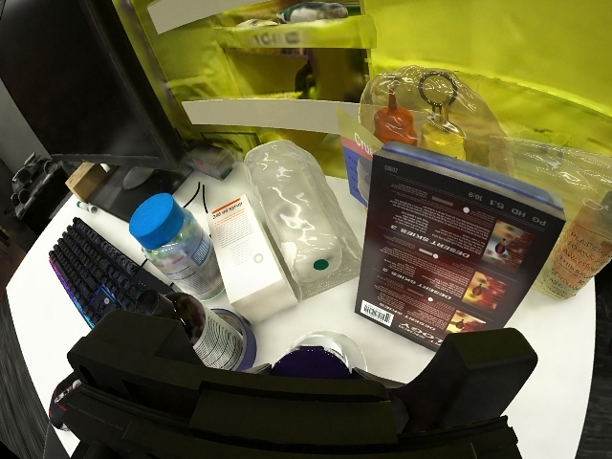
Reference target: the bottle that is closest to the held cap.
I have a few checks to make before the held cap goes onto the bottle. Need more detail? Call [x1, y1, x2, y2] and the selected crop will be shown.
[240, 259, 440, 459]
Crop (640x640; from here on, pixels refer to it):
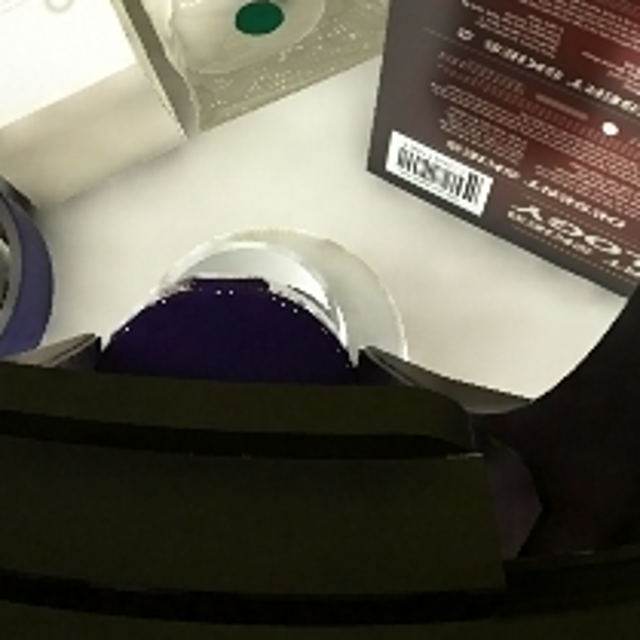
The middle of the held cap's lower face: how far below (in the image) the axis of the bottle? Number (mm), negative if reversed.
+15.3
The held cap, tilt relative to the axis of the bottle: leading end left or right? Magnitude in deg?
10 degrees left
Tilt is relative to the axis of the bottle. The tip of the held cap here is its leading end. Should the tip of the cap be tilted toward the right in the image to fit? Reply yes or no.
yes
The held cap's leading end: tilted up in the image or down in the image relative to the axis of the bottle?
up
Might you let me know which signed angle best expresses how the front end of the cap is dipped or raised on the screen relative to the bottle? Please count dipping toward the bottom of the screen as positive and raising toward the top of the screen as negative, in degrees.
-23°
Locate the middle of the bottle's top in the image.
(241, 332)
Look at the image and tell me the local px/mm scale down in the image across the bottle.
4.7
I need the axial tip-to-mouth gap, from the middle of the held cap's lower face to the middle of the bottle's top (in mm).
13.8
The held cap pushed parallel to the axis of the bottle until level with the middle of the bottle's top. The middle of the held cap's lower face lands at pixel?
(240, 405)
